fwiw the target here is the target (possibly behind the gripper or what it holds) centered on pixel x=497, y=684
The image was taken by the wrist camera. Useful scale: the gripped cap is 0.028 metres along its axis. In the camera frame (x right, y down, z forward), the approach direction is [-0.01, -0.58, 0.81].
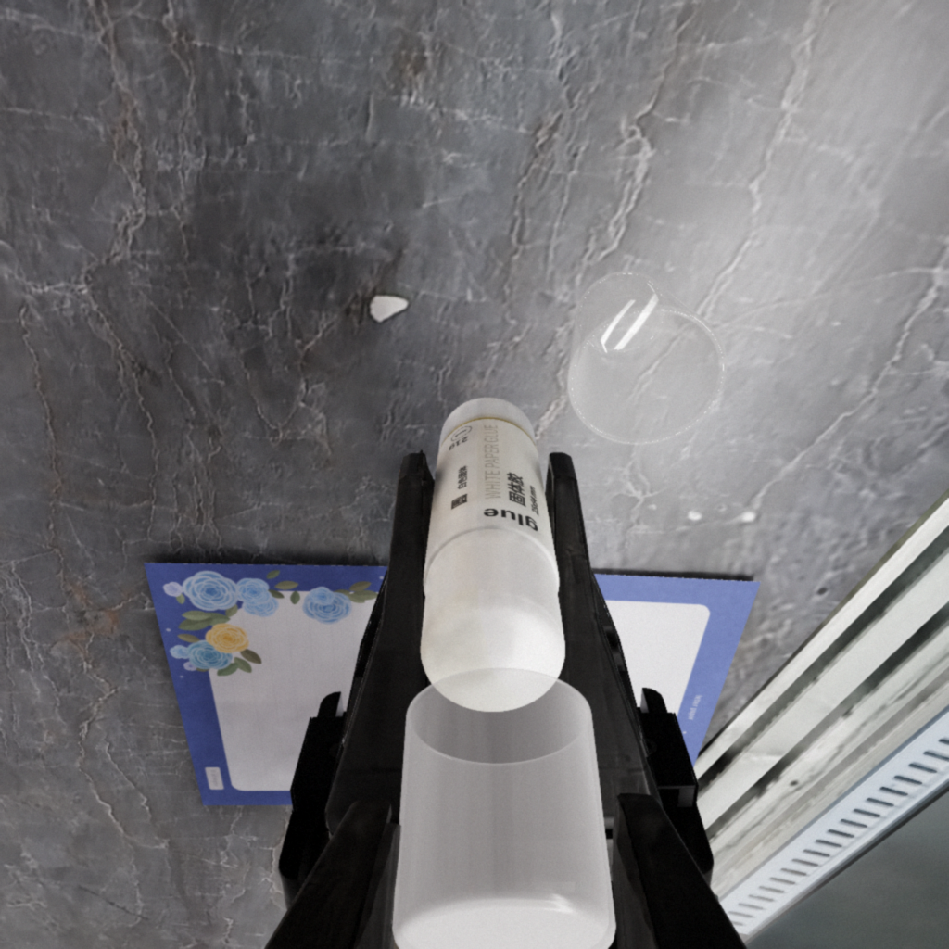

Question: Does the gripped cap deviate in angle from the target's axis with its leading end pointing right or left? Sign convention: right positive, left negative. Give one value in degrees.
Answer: +1

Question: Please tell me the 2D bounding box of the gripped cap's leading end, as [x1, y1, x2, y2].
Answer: [406, 667, 591, 765]

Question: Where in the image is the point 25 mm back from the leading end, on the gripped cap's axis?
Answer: (503, 917)

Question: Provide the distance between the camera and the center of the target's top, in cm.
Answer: 12.9 cm

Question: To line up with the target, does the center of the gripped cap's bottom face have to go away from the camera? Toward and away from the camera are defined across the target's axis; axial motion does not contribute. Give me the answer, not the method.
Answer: Yes

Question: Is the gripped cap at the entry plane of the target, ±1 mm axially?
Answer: No

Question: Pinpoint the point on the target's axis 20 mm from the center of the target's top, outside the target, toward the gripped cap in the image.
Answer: (501, 800)

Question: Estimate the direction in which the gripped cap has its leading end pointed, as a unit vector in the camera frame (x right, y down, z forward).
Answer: [0.00, -0.67, 0.74]

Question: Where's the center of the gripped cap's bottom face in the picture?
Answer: (498, 720)

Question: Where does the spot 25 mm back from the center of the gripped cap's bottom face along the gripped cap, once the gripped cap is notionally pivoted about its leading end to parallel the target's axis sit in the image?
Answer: (505, 905)

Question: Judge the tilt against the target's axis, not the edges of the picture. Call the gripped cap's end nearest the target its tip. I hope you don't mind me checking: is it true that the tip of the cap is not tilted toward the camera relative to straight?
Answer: No

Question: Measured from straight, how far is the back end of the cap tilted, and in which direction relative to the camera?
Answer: 7°, away from the camera
